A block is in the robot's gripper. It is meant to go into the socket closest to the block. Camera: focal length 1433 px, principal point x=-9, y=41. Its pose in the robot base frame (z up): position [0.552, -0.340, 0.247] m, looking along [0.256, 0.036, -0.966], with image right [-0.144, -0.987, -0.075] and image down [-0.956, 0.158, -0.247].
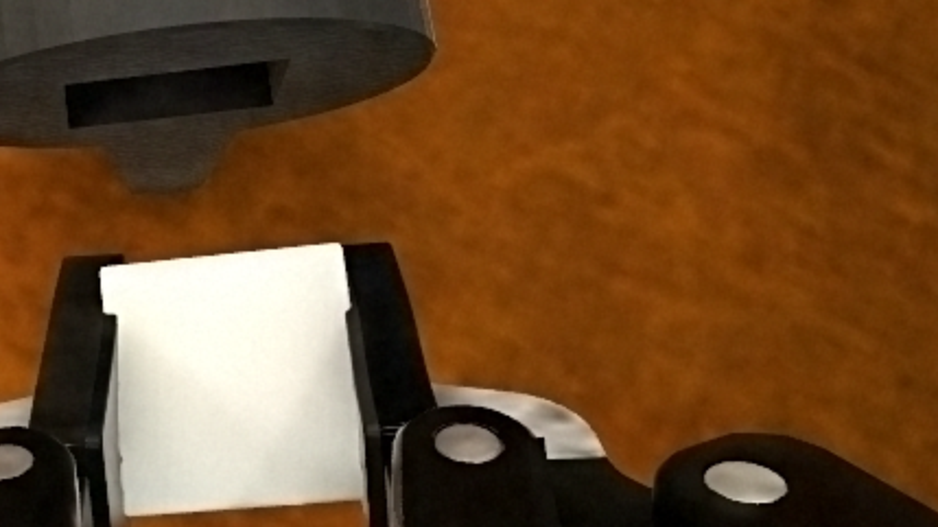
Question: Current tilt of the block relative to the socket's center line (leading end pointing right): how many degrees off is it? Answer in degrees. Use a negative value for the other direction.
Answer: +1
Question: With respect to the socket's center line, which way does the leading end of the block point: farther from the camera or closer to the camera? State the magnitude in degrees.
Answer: farther, 1°
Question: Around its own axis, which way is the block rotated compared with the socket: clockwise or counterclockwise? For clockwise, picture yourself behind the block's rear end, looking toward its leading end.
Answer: counterclockwise
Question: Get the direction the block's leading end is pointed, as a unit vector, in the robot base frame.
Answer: [1.00, -0.06, -0.01]
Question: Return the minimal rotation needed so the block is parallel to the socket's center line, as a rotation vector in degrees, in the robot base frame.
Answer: [0, -1, 1]
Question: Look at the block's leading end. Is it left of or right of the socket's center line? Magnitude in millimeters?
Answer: right, 3.3 mm
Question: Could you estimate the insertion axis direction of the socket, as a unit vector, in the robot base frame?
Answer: [1.00, -0.05, 0.00]
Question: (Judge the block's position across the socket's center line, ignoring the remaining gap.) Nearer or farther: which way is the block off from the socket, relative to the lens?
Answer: Nearer
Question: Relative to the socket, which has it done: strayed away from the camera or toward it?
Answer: toward
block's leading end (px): x=224, y=265
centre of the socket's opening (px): x=171, y=96
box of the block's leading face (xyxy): [98, 241, 341, 285]
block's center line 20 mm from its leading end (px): x=247, y=457
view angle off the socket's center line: 78°
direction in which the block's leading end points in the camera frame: [-0.08, -0.96, 0.26]
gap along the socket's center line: 19.9 mm
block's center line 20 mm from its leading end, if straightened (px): x=250, y=457
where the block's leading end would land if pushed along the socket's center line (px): x=200, y=87
